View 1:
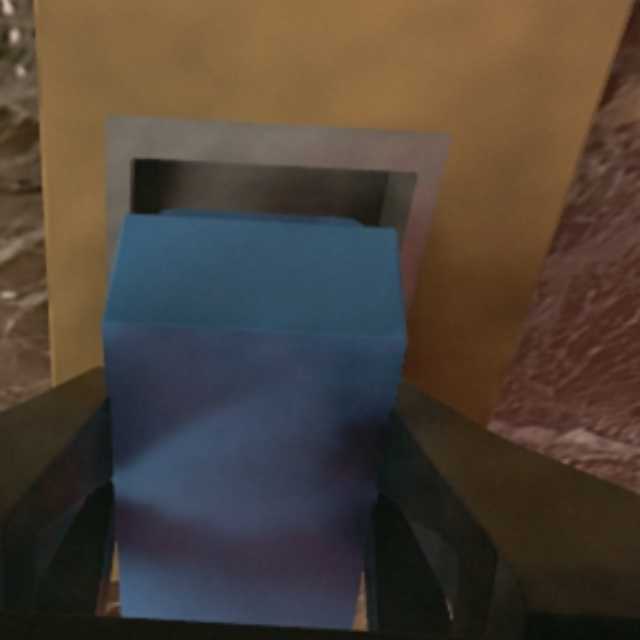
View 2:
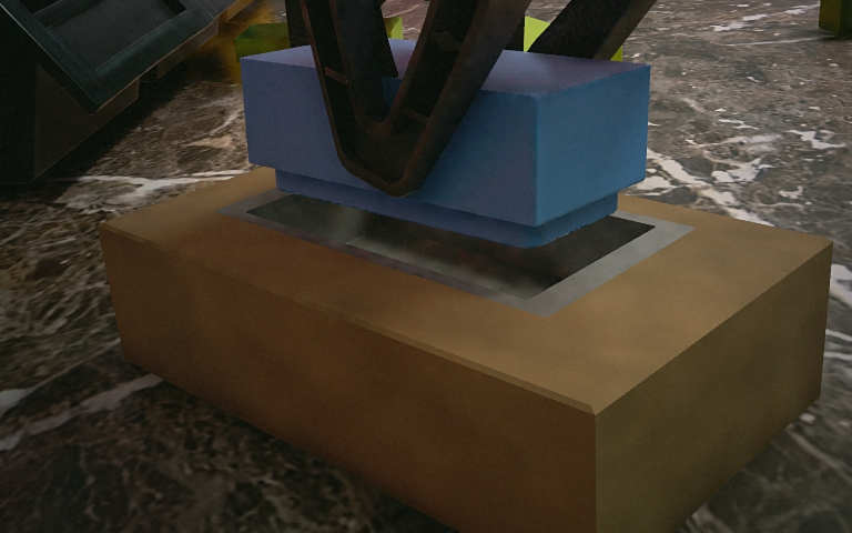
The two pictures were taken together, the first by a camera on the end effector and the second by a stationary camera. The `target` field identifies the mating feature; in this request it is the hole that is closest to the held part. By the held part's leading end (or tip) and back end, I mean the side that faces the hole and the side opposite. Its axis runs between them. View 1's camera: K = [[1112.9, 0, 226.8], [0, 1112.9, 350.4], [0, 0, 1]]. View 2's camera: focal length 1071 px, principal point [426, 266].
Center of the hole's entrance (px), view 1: [251, 365]
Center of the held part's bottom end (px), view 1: [250, 384]
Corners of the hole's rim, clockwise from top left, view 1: [130, 157], [418, 172], [339, 517], [124, 510]
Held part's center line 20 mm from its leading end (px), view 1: [243, 498]
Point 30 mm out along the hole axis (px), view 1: [259, 539]
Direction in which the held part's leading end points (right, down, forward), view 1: [0.05, -0.69, 0.72]
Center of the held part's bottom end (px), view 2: [438, 198]
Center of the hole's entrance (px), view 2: [439, 218]
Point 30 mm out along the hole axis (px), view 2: [427, 47]
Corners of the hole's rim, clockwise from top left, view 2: [244, 212], [377, 161], [657, 226], [527, 300]
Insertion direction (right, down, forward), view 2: [0.07, 0.92, 0.40]
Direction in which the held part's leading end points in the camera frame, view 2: [0.03, 0.94, 0.34]
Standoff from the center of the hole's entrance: 3.7 mm
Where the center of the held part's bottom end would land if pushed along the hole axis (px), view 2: [439, 218]
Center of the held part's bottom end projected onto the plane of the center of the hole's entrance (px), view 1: [249, 365]

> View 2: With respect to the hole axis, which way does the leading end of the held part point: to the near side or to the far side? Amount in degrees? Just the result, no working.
Near side, 3.3°

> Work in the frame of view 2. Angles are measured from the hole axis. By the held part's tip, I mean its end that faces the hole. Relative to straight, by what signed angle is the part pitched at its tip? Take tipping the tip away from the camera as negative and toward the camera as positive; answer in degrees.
+3.3°

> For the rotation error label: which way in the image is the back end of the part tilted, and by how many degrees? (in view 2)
Right, 2.6°

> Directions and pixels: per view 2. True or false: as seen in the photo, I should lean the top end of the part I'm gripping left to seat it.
True

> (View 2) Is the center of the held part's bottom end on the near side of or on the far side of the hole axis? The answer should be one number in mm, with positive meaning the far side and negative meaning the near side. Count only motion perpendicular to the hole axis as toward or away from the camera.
0.2

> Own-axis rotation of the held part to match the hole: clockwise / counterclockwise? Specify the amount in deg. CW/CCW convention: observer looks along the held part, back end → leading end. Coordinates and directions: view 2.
Clockwise, 2.6°

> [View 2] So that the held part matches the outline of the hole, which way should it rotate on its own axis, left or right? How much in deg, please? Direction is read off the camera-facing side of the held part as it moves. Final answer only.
Left, 2.6°

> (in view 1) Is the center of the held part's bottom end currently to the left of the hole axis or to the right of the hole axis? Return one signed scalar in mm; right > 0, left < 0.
-0.3
